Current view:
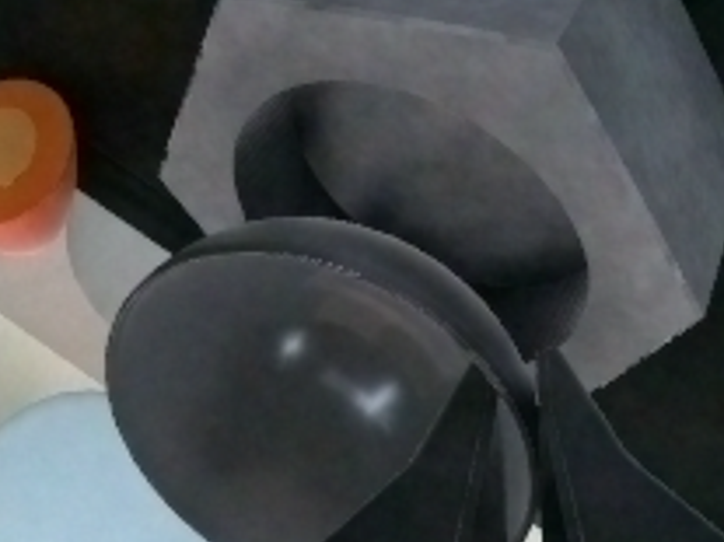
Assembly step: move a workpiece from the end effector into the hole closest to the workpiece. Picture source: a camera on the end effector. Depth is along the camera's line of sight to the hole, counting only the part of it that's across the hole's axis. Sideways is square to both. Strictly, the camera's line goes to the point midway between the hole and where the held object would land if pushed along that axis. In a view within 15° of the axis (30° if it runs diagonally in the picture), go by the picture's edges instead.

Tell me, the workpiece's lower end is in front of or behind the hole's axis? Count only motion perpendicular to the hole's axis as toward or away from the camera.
Behind
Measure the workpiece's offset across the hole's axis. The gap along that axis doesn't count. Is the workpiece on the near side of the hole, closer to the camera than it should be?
No
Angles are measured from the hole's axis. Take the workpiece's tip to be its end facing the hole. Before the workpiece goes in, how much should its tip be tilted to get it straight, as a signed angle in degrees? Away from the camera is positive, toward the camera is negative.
-17.3°
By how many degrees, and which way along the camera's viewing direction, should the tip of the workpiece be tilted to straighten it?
17.3° toward the camera
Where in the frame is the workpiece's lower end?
[382, 321]
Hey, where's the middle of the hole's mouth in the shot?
[401, 240]
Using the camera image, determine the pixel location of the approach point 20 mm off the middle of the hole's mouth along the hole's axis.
[329, 361]
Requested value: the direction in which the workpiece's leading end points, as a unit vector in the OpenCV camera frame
[0.26, -0.54, 0.80]
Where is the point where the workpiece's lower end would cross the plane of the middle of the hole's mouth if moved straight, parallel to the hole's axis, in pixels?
[397, 294]
